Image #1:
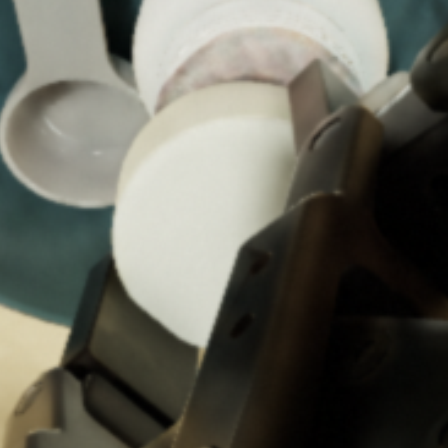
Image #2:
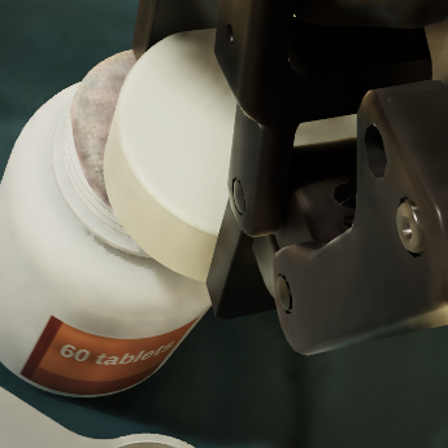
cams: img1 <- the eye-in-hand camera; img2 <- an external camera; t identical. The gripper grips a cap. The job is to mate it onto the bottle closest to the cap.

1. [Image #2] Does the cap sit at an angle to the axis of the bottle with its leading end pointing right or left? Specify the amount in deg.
right, 5°
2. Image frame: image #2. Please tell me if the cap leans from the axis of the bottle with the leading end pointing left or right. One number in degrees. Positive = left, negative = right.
-5
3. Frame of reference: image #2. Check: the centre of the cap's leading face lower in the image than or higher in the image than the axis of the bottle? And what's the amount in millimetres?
lower, 9 mm
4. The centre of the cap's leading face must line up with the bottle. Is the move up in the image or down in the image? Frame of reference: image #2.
up
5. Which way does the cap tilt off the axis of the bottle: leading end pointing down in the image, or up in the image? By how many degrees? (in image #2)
down, 6°
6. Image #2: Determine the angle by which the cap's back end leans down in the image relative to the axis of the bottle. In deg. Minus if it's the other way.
-6
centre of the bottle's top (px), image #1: (261, 127)
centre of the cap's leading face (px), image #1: (243, 198)
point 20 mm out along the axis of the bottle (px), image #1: (262, 187)
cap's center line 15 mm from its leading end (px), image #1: (246, 237)
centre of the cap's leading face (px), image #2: (227, 176)
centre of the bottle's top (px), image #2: (172, 134)
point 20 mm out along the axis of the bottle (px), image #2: (202, 83)
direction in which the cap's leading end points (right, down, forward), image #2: [-0.23, 0.50, 0.84]
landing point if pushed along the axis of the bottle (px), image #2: (221, 185)
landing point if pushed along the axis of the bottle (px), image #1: (243, 187)
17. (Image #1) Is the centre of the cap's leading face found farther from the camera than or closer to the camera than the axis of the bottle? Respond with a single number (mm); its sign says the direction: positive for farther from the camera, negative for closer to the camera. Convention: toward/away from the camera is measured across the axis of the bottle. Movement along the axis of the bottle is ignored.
12
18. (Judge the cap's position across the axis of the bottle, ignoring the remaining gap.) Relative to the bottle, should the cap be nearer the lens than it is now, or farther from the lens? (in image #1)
Nearer
